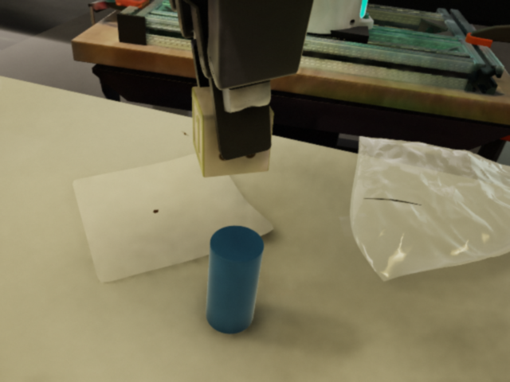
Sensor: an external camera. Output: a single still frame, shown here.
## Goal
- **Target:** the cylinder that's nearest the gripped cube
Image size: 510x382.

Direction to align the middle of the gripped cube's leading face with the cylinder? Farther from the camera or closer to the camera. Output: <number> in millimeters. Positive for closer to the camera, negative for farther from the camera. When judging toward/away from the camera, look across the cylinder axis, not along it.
2

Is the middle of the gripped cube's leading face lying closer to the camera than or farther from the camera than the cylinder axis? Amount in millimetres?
farther, 2 mm

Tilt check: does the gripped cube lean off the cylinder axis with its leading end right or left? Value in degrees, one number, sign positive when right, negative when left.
1

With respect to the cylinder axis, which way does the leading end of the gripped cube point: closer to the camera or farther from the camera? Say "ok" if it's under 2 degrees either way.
ok

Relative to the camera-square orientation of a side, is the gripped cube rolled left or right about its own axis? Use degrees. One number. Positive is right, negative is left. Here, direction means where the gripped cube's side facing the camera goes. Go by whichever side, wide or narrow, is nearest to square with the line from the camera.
15
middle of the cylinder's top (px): [237, 242]
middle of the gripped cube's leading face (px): [229, 157]
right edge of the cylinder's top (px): [264, 244]
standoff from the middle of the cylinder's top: 51 mm
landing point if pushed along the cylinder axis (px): [223, 238]
